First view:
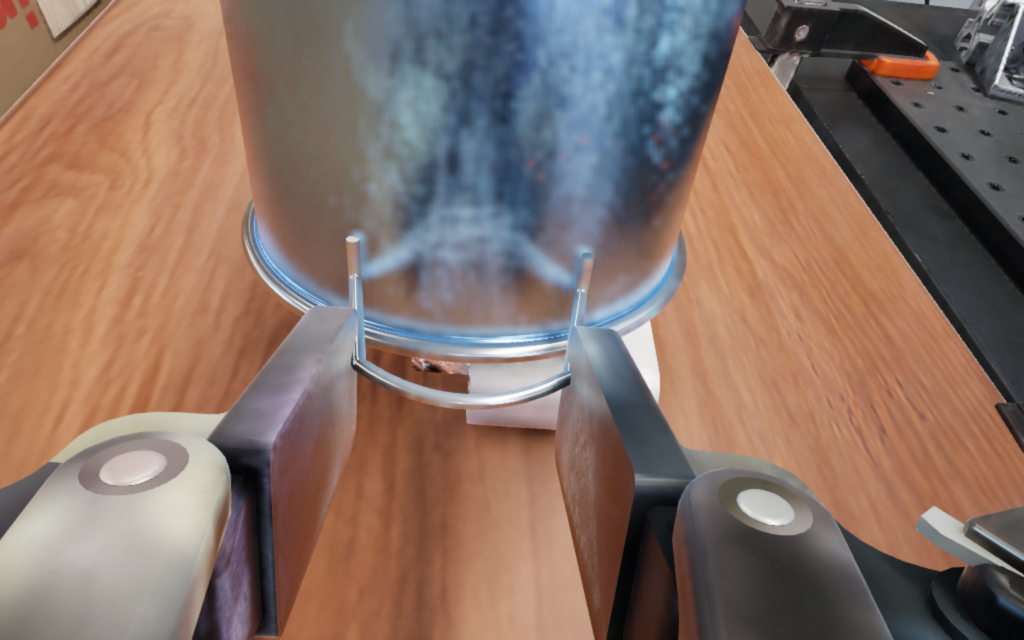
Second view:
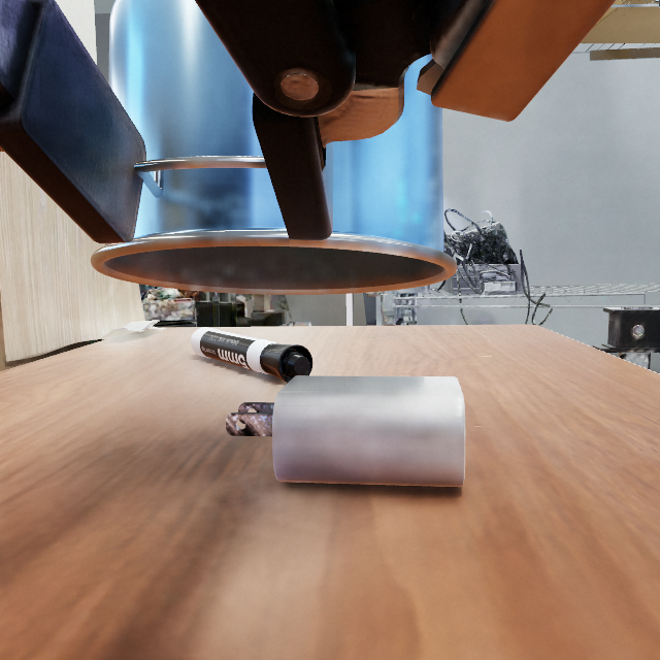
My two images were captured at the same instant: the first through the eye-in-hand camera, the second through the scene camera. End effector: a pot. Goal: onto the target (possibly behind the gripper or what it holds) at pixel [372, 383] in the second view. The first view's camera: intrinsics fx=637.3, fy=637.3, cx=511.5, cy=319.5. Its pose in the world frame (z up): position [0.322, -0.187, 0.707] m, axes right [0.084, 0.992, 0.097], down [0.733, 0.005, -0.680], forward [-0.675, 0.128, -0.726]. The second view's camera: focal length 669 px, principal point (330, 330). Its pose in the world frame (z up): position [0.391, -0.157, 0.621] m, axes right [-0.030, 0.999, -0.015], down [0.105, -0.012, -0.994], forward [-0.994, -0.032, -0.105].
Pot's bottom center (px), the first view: (471, 221)
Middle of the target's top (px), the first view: (565, 328)
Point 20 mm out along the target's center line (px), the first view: (578, 271)
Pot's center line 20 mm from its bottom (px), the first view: (477, 136)
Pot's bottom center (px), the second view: (278, 276)
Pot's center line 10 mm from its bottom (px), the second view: (278, 240)
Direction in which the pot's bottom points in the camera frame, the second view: [0.00, 1.00, -0.05]
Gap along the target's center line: 28.8 mm
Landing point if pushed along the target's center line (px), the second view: (280, 380)
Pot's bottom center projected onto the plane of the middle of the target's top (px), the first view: (465, 309)
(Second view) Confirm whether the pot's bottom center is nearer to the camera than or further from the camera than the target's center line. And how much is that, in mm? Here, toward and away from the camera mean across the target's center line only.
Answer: Further, 7.7 mm
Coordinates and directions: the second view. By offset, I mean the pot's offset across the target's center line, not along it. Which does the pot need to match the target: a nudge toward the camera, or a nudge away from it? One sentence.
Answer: It needs a nudge toward the camera.
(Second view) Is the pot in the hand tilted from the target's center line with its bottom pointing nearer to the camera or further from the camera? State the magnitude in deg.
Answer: Nearer, 9.0 degrees
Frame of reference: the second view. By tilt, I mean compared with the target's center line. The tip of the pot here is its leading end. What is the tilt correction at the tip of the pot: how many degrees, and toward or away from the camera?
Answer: 9.0° away from the camera
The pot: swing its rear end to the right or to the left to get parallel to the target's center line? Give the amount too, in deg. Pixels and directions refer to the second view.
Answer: Left, 1.2 degrees
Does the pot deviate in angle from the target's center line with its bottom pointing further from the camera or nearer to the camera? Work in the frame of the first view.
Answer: Nearer
